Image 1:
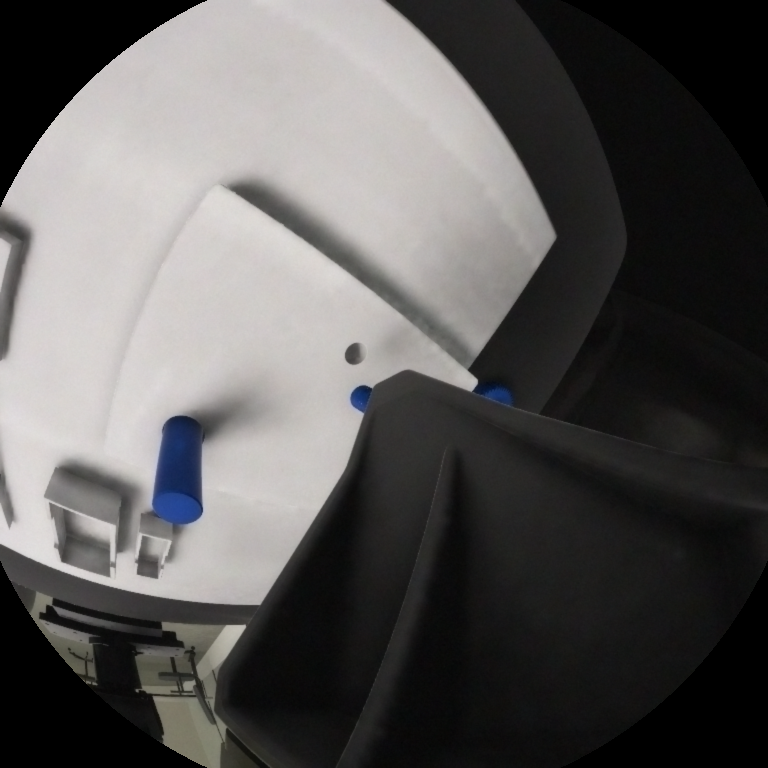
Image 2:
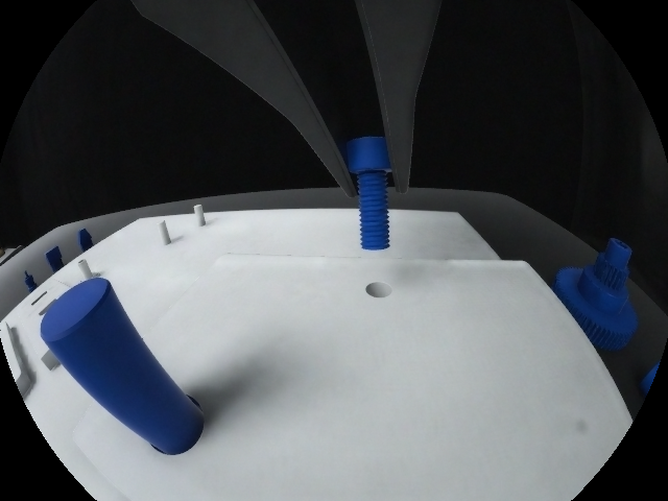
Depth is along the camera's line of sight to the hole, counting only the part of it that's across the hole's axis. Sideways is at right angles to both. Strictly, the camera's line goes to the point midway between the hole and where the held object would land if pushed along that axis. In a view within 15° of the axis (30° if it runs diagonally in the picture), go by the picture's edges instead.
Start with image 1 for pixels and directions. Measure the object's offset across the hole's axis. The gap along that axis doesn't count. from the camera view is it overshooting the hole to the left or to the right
to the left
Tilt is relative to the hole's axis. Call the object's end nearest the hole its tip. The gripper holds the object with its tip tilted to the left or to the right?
The tip is tilted to the left.
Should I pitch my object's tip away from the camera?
No.
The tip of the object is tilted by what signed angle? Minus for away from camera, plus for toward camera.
-7°
